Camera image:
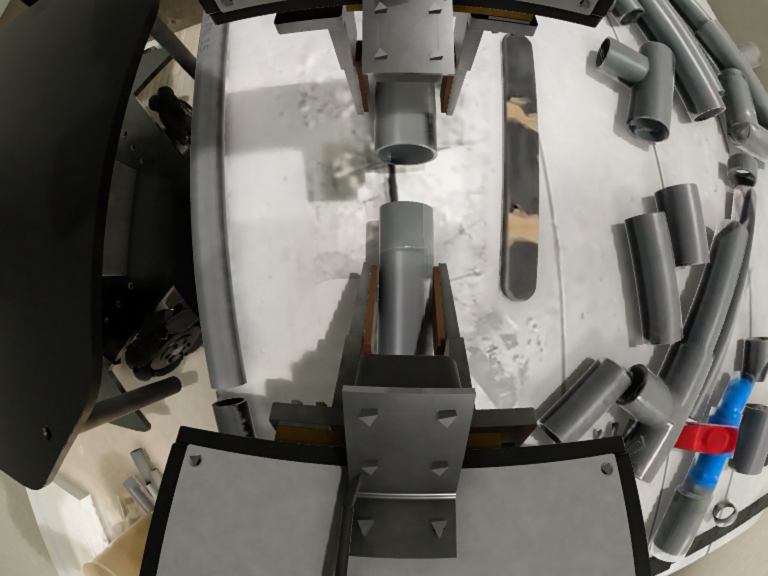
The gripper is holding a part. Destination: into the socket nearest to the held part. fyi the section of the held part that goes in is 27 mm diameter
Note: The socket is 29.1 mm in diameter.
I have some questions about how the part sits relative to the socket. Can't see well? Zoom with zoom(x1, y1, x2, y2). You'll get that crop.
zoom(240, 110, 570, 440)
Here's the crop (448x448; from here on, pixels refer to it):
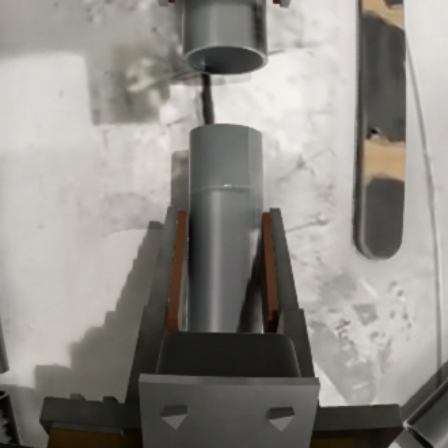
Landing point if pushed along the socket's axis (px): (225, 58)
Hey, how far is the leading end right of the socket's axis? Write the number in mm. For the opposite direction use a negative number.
0.2
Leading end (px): (225, 135)
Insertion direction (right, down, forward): [0.01, -1.00, 0.00]
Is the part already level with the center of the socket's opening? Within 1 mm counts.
No
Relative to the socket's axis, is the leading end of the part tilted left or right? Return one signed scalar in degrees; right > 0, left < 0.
1
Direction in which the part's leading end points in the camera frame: [0.03, -1.00, 0.09]
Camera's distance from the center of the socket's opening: 19.1 cm
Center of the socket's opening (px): (225, 60)
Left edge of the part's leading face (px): (188, 134)
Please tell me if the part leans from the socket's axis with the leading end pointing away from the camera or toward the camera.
Away
